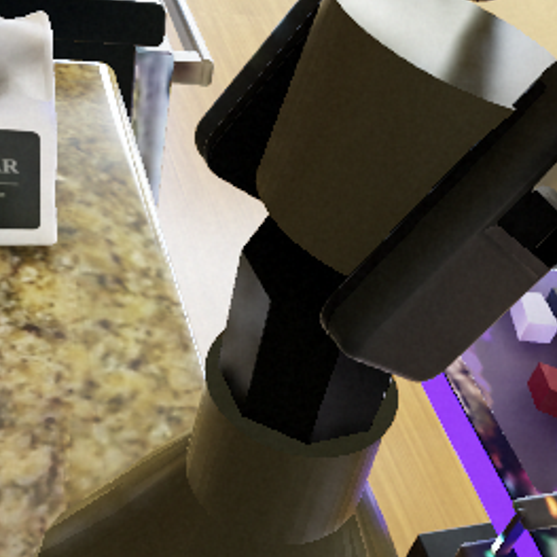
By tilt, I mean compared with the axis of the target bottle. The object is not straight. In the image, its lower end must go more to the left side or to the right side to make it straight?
right
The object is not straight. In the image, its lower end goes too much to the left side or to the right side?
left
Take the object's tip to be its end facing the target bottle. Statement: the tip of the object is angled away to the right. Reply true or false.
false
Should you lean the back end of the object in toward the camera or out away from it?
toward
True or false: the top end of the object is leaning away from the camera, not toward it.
True
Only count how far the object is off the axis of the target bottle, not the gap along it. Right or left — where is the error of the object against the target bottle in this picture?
Right
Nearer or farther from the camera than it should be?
farther
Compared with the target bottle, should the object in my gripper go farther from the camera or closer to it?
It should go closer to the camera.
